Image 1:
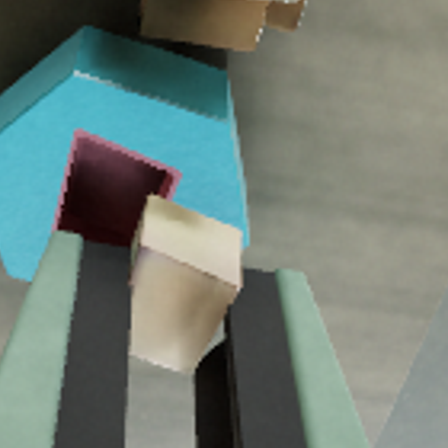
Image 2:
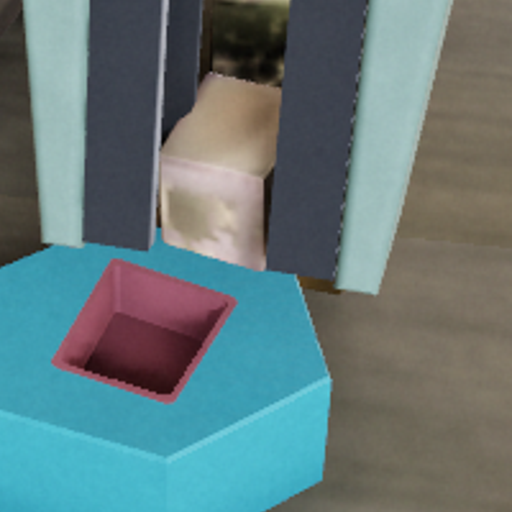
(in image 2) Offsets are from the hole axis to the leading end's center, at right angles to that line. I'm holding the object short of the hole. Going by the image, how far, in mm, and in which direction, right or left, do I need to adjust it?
11.1 mm, left
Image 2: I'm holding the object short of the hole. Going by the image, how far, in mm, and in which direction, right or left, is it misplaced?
11.1 mm, right
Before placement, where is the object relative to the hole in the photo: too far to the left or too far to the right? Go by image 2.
It's too far to the right.
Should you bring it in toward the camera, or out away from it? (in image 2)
In toward the camera
